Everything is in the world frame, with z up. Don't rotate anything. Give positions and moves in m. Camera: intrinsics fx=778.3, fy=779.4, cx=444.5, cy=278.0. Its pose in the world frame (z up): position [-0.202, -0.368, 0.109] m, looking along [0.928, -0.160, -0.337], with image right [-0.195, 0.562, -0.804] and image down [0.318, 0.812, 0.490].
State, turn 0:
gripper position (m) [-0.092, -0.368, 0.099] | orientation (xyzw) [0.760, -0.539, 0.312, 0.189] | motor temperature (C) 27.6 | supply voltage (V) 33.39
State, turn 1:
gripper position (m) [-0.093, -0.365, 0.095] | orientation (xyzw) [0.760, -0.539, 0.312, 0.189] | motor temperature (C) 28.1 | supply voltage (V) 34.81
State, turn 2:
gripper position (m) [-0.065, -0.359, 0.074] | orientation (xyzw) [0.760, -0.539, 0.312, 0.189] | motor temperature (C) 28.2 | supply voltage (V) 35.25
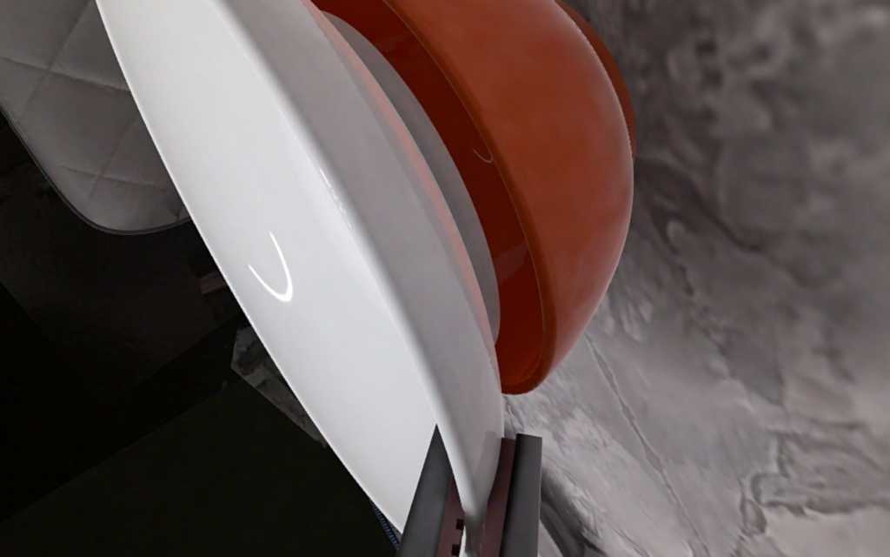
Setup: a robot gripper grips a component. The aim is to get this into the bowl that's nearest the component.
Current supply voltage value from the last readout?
35.25 V

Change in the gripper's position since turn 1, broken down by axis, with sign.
[0.028, 0.006, -0.021]

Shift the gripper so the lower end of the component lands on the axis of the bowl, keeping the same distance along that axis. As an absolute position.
[-0.060, -0.361, 0.074]
